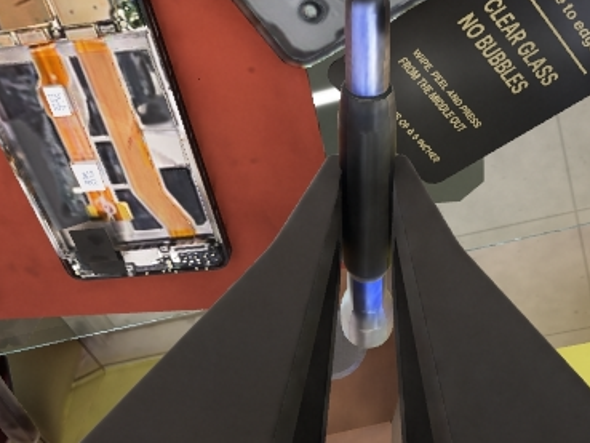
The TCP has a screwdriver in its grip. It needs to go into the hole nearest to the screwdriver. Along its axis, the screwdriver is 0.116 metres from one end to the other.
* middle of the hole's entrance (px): [332, 340]
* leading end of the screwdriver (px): [367, 322]
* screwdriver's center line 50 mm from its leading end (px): [366, 160]
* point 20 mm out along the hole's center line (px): [330, 290]
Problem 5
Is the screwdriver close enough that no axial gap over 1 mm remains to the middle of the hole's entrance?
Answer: no
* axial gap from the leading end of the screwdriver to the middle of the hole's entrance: 20.9 mm
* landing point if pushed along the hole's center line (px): [367, 375]
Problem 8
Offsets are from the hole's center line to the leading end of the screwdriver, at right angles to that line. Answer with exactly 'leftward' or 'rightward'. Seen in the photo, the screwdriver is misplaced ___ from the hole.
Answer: rightward
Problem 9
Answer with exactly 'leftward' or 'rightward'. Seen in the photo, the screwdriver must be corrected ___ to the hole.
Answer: leftward
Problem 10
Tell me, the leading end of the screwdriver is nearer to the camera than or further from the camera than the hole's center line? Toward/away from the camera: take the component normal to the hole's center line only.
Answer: nearer
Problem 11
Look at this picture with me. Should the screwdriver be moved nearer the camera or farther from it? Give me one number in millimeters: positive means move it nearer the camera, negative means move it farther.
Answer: -9.1 mm
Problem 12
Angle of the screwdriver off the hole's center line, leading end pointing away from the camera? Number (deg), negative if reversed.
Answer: 0
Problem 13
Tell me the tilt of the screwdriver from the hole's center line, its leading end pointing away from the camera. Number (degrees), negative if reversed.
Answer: 0
